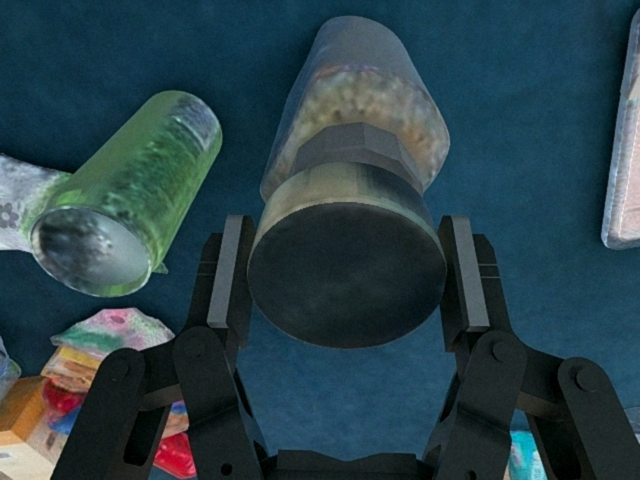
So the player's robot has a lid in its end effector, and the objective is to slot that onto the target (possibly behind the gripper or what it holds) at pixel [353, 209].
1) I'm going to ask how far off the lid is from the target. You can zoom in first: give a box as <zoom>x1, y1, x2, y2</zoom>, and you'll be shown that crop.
<zoom>190, 90, 450, 350</zoom>
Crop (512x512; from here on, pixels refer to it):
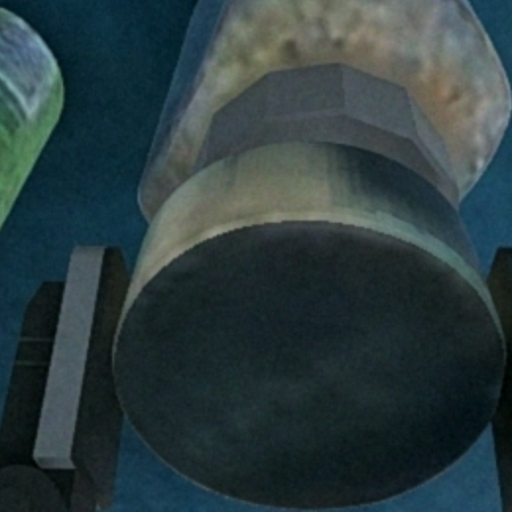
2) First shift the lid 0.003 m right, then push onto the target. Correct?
Yes. It's already straight, so go ahead.
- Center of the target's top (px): (321,235)
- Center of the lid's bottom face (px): (305,294)
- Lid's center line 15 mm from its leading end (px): (305,348)
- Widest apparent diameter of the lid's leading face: 342 px
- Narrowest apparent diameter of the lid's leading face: 275 px
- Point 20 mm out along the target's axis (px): (324,297)
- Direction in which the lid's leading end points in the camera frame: [0.04, -0.59, 0.80]
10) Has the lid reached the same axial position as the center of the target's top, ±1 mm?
No
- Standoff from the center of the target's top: 0.019 m
